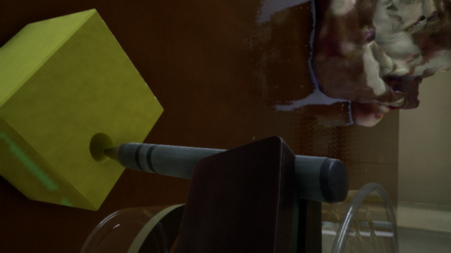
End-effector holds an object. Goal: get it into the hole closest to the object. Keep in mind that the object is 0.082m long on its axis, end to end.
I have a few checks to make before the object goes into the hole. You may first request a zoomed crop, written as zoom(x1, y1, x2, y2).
zoom(80, 80, 210, 210)
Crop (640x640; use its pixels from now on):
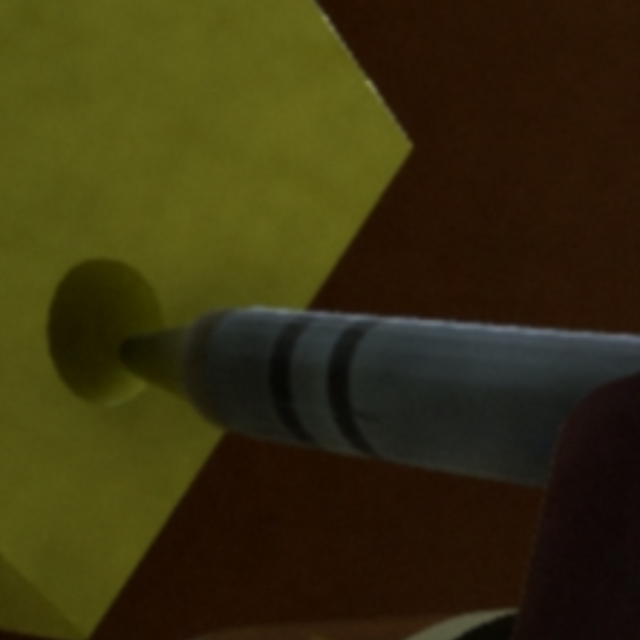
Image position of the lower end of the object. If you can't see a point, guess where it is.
(134, 355)
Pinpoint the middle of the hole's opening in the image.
(108, 330)
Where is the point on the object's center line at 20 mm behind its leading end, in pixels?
(311, 373)
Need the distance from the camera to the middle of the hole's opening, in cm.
13.5 cm
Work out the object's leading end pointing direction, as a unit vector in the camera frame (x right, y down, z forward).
[-0.71, -0.01, 0.70]
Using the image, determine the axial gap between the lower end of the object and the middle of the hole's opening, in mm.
1.5
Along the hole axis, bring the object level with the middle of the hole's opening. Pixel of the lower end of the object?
(118, 354)
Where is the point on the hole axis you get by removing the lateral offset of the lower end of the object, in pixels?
(123, 330)
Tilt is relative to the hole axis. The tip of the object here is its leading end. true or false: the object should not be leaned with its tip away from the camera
true
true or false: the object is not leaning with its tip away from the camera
false
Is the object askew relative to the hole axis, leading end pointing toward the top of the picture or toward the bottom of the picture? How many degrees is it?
1 degree up
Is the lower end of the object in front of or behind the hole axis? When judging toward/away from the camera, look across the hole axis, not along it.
Behind
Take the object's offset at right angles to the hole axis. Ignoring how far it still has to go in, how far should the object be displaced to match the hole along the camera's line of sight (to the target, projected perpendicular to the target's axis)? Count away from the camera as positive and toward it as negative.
-1.0 mm
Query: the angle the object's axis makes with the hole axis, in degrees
12
